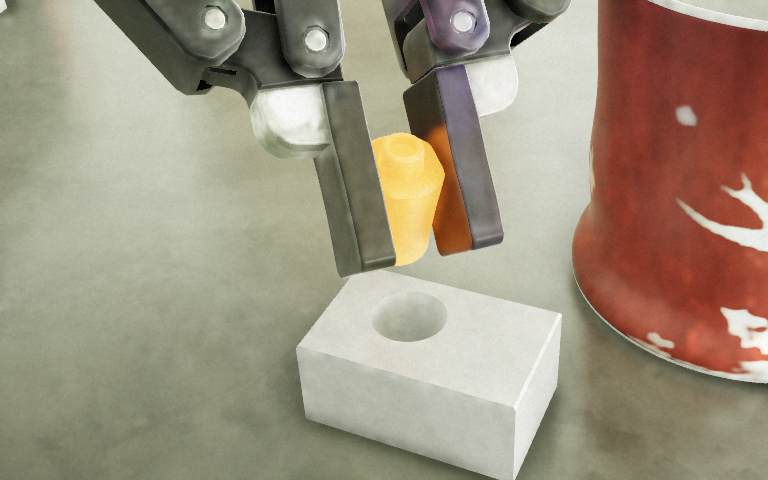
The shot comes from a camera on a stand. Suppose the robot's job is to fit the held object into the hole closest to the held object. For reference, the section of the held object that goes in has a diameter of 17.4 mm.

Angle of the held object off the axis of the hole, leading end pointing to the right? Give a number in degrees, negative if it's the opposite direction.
-6

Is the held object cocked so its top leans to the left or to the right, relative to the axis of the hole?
right

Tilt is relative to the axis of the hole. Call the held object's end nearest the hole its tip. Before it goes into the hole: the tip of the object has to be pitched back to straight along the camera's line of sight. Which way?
Toward the lens

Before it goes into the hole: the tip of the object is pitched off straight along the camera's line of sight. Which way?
Away from the lens

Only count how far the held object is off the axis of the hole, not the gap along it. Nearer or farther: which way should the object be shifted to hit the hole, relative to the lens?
Farther

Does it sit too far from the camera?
No.
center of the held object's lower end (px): (393, 238)
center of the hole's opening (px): (408, 315)
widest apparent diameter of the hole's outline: 78 px
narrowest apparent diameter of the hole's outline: 50 px
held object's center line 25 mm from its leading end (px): (401, 158)
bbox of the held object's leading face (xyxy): [358, 212, 428, 266]
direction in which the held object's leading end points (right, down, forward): [-0.06, 0.65, 0.76]
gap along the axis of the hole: 24 mm
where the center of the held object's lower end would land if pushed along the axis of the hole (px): (398, 320)
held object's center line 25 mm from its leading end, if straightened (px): (387, 140)
